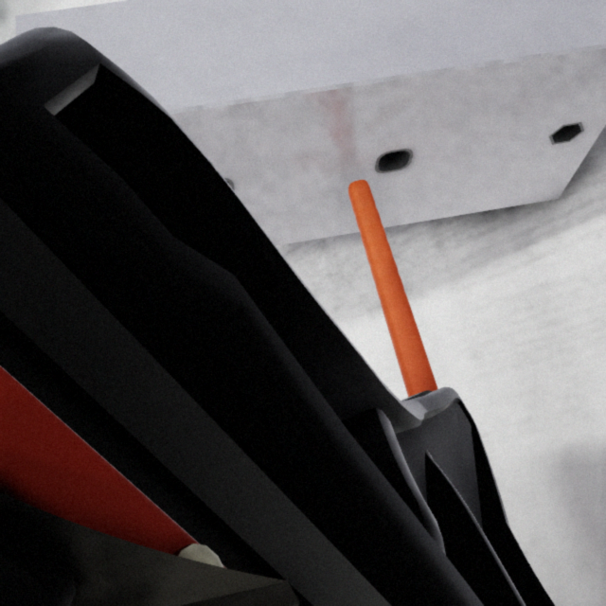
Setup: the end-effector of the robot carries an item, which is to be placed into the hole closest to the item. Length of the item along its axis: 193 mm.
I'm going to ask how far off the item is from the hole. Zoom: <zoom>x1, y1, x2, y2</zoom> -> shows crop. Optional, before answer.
<zoom>250, 70, 490, 310</zoom>
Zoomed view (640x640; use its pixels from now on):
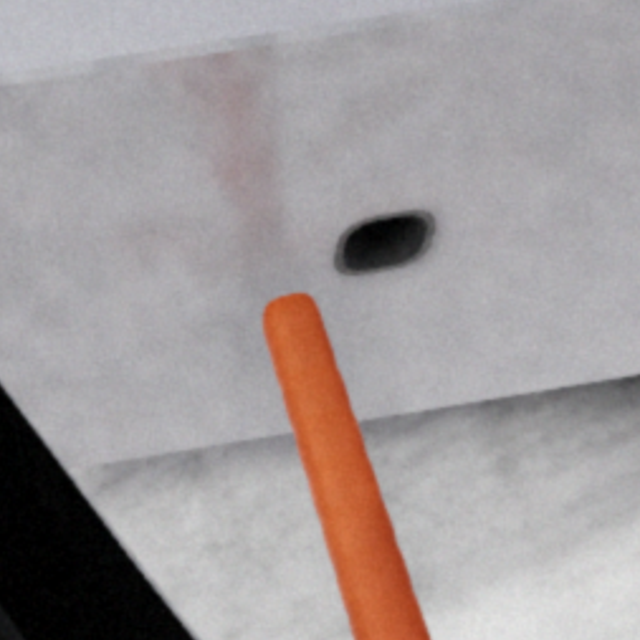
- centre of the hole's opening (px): (384, 243)
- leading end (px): (285, 303)
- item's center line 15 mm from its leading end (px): (336, 464)
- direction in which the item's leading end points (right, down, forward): [-0.25, -0.92, 0.29]
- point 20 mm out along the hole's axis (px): (442, 447)
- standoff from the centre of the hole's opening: 4.4 mm
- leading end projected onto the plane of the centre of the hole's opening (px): (274, 260)
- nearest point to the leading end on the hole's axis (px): (396, 287)

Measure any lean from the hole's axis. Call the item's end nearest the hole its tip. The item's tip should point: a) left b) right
b

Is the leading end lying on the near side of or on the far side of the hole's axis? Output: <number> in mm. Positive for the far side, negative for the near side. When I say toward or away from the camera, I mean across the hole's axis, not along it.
-2.4

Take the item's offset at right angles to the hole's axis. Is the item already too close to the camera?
Yes

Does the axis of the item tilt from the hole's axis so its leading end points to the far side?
no
